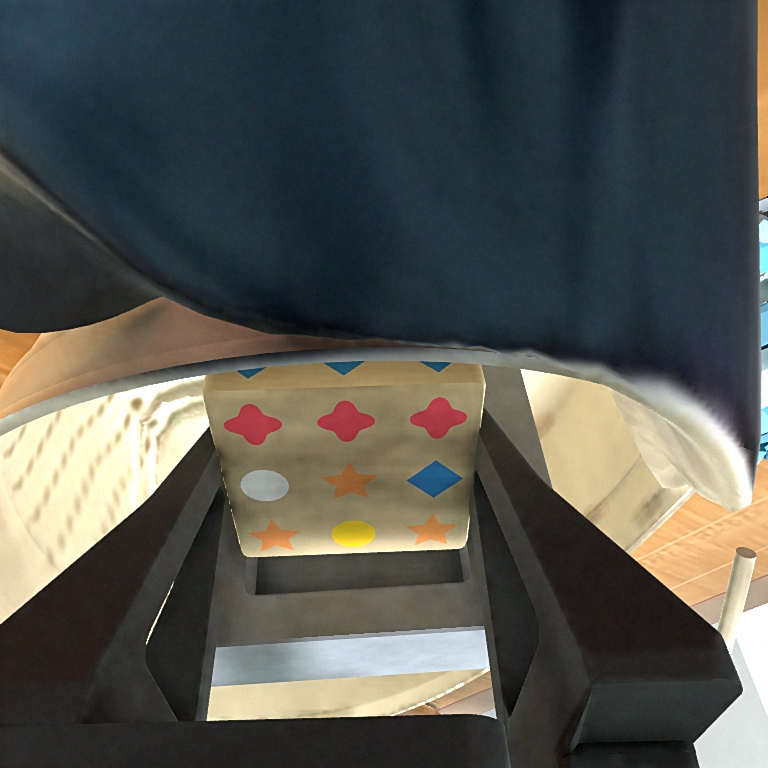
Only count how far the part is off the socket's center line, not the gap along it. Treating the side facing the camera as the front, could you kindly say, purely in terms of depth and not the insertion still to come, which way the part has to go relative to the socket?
Toward the front

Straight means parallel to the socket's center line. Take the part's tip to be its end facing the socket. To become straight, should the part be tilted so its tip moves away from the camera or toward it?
It should be tilted so its tip moves away from the camera.

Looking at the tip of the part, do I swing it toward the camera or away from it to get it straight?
Away

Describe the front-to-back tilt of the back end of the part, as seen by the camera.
Leaning away from the camera
